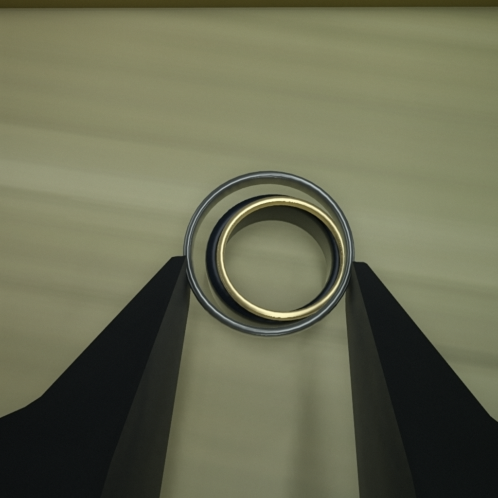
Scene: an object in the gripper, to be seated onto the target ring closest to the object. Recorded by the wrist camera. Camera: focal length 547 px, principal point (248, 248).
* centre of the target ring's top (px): (282, 253)
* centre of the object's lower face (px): (268, 254)
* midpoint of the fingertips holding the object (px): (267, 260)
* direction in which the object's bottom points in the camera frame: [0.03, 0.27, 0.96]
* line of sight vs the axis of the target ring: 21°
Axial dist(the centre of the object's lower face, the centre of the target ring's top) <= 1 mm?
no
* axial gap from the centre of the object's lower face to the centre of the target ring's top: 19 mm
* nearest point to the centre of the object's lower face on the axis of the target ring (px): (290, 203)
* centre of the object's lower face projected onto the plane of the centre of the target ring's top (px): (264, 296)
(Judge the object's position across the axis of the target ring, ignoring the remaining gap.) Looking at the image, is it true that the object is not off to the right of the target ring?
Yes
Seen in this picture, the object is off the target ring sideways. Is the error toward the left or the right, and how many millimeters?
Toward the left, 2 mm
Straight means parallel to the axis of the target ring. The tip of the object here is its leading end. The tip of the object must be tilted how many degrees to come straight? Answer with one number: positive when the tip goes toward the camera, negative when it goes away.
+6°
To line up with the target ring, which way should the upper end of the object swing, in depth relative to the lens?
Away from the lens
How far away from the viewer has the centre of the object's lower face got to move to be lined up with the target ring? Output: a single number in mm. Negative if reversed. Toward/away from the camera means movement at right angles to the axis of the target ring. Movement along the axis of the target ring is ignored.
7
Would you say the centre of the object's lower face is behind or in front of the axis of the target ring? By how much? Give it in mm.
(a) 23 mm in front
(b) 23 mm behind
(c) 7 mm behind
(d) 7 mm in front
d
